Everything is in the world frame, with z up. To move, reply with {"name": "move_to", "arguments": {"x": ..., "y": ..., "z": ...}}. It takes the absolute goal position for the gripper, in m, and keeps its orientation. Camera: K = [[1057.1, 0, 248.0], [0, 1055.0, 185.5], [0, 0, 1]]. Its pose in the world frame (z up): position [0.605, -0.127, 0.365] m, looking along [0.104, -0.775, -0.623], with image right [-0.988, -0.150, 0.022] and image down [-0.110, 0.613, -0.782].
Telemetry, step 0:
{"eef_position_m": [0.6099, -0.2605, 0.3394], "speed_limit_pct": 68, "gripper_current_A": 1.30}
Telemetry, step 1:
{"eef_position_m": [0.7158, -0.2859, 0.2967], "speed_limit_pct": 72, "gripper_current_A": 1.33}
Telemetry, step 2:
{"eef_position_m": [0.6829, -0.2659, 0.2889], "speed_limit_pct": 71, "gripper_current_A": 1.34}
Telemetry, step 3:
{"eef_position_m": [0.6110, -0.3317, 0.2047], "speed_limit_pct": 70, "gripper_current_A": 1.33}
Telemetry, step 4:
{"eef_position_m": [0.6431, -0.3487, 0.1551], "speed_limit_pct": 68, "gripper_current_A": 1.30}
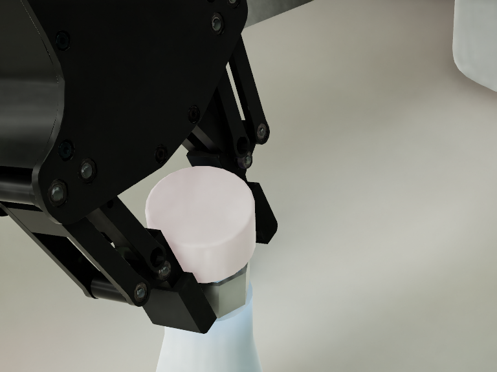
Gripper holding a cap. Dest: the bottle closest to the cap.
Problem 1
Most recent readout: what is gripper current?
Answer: 1.30 A

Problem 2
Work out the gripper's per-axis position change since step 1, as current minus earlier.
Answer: [-0.0727, -0.0628, -0.1416]

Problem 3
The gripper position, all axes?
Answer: [0.6431, -0.3487, 0.1551]
